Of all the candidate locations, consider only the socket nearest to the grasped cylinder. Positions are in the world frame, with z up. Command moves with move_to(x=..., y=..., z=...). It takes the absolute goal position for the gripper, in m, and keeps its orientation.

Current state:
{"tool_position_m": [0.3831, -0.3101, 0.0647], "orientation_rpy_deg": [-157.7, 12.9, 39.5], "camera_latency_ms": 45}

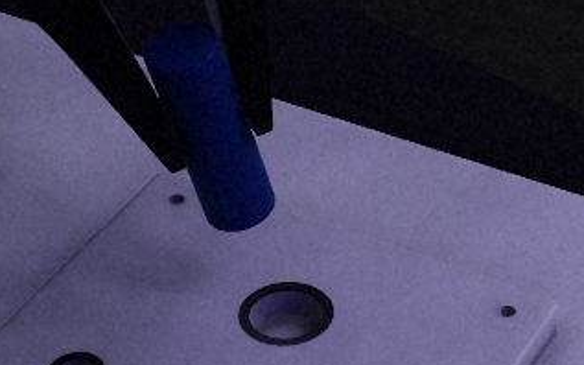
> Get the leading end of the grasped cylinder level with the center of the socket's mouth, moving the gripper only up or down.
move_to(x=0.3831, y=-0.3101, z=0.0362)
